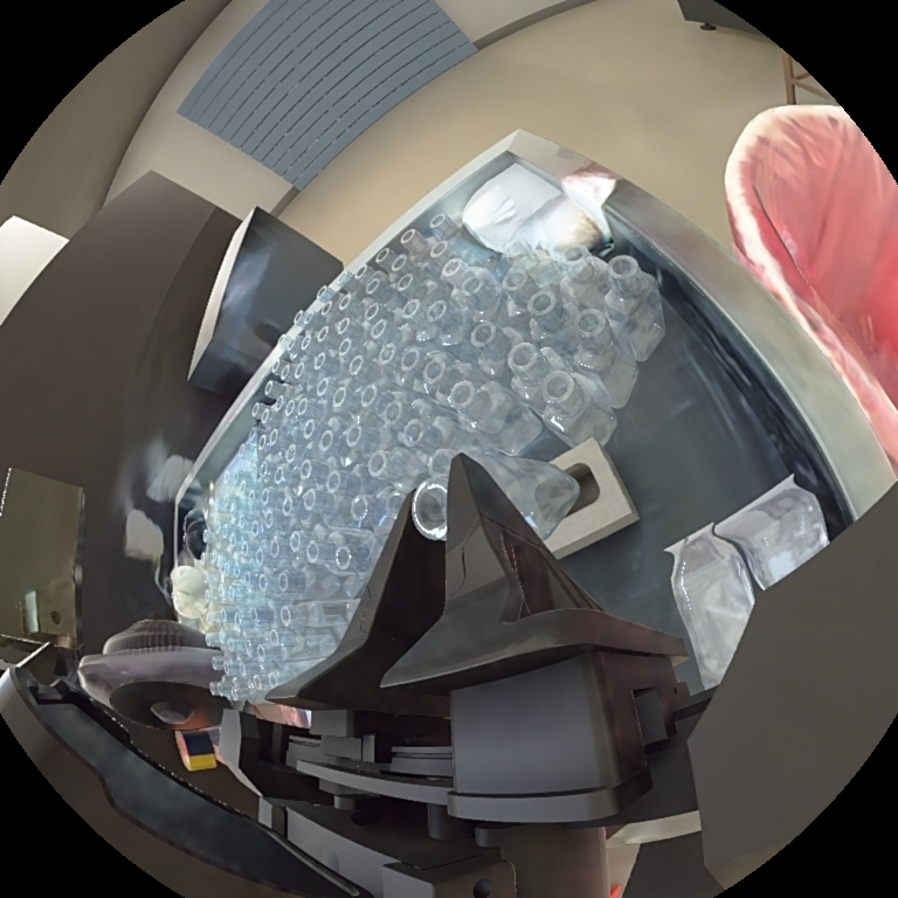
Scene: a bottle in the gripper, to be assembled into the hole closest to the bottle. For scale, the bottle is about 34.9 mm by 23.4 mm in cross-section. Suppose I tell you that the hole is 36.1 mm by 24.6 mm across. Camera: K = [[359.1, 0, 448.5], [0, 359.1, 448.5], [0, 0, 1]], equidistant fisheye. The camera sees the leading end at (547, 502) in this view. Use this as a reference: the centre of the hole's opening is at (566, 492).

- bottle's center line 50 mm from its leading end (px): (491, 506)
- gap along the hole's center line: 30 mm
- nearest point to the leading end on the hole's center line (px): (548, 484)
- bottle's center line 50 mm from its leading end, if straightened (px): (499, 486)
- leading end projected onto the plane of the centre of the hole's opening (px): (566, 508)
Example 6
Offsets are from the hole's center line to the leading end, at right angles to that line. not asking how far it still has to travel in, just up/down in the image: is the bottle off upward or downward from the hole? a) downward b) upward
a
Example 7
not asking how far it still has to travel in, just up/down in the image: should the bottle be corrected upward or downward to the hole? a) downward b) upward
b
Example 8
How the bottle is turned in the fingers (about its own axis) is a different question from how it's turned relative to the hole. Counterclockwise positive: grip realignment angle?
-23°
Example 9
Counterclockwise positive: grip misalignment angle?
+23°
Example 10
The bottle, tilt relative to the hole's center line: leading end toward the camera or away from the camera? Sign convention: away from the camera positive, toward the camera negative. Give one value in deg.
0
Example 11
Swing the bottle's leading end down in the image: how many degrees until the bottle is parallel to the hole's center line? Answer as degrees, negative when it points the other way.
9
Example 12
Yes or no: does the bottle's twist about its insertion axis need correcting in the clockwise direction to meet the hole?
Yes
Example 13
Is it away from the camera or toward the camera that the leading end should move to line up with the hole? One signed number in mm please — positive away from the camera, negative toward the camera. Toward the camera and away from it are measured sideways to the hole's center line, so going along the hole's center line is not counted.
3
